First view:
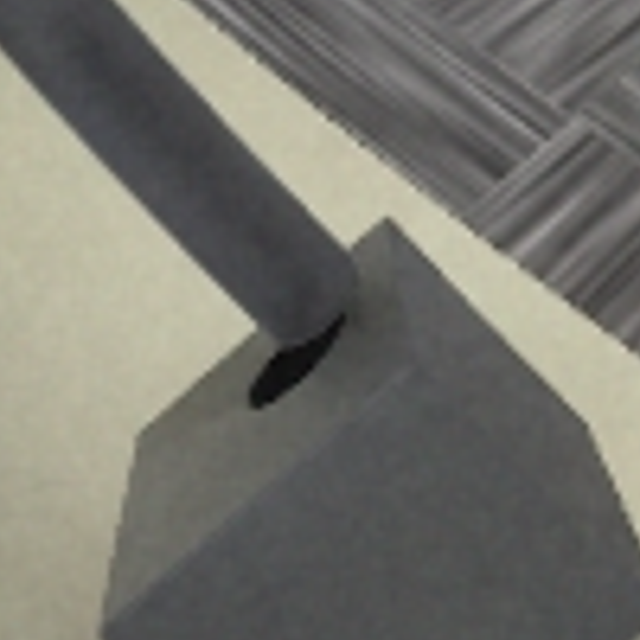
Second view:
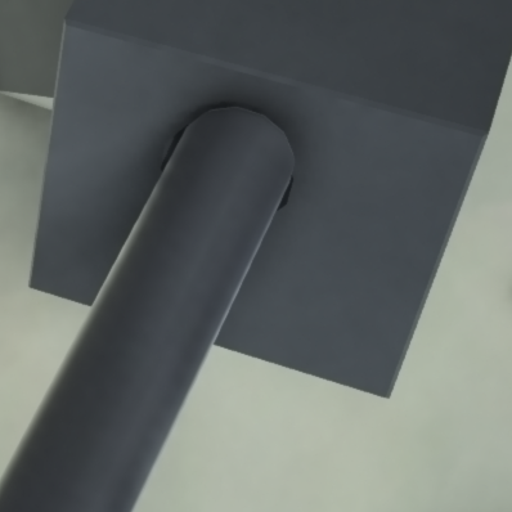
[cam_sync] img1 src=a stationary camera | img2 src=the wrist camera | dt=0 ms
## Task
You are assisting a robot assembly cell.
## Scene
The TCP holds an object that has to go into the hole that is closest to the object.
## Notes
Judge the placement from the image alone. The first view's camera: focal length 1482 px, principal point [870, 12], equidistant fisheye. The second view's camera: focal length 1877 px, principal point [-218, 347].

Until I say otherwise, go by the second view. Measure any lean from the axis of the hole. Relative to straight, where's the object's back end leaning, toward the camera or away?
It's leaning away from the camera.
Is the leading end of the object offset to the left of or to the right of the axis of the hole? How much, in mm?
Right, 0.5 mm
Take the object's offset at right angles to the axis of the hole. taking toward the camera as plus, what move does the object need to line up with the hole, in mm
-5.9 mm
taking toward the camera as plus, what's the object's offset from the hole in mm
+5.9 mm
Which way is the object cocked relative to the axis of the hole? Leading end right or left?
Right
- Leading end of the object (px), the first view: [328, 313]
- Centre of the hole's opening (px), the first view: [295, 358]
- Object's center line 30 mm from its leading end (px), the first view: [105, 78]
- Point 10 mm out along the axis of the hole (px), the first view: [223, 284]
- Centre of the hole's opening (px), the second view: [225, 173]
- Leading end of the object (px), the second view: [243, 143]
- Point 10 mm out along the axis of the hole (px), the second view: [198, 238]
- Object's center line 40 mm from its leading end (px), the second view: [94, 441]
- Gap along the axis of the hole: 1.6 mm
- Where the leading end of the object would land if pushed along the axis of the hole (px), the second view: [247, 133]
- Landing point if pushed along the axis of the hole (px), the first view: [339, 324]
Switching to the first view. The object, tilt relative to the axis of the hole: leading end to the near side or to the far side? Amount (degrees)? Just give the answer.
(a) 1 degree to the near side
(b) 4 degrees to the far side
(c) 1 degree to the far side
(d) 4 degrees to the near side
d
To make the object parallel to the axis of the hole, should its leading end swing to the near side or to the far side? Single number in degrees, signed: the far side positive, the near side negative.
+4
